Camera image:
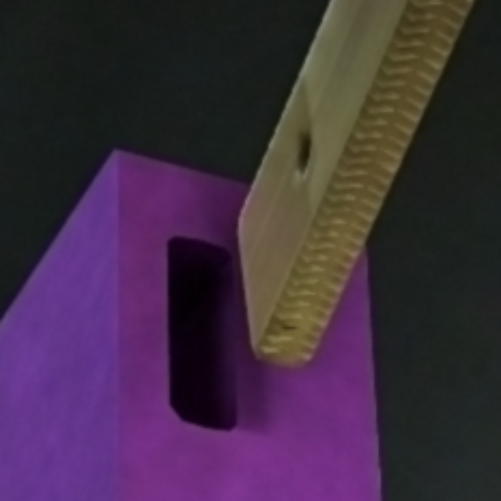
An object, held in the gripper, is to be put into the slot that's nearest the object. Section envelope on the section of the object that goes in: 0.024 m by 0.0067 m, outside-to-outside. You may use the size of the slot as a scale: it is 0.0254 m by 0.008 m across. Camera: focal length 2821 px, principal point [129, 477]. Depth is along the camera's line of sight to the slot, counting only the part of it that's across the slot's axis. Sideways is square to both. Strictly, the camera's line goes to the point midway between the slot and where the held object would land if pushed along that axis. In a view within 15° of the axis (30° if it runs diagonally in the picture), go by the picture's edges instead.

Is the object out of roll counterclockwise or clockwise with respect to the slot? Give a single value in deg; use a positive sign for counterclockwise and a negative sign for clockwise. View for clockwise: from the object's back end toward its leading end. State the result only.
-1
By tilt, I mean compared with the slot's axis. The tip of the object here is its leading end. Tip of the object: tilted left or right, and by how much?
Right by 10°
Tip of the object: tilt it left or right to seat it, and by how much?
Left by 10°
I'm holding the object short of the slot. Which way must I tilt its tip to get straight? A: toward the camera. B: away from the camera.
B
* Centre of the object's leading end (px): [267, 301]
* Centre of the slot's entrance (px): [201, 331]
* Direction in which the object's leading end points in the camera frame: [-0.30, 0.67, 0.68]
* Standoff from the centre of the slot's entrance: 8.5 mm
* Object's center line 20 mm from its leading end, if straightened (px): [351, 195]
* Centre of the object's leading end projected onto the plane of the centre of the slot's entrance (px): [234, 343]
